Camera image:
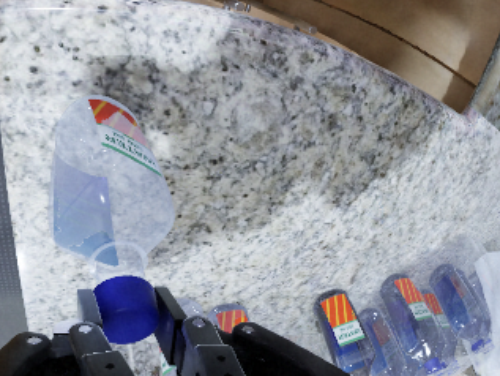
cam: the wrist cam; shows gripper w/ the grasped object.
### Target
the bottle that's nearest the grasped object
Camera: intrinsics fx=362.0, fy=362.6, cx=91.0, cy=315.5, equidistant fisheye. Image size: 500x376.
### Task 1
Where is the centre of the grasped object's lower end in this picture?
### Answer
[122, 297]
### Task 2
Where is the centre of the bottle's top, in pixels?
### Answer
[120, 285]
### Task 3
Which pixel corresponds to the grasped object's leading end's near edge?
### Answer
[118, 274]
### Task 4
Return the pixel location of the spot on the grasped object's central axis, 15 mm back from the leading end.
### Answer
[126, 322]
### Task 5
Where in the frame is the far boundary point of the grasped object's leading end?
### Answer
[125, 316]
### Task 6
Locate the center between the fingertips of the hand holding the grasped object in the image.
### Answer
[120, 306]
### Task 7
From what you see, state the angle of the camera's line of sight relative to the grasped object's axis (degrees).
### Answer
50.6°
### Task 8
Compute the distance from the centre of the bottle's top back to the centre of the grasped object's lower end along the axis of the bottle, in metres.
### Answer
0.008 m
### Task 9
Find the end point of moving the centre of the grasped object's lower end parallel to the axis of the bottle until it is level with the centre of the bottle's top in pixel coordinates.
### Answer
[120, 283]
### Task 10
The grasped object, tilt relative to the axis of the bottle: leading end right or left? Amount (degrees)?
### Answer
Left, 0.9°
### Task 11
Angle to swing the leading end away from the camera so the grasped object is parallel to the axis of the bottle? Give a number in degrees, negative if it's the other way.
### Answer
-3.6
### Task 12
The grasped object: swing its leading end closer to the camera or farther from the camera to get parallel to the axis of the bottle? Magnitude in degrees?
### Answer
Closer, 3.6°
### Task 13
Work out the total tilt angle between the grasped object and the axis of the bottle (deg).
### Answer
3.7°
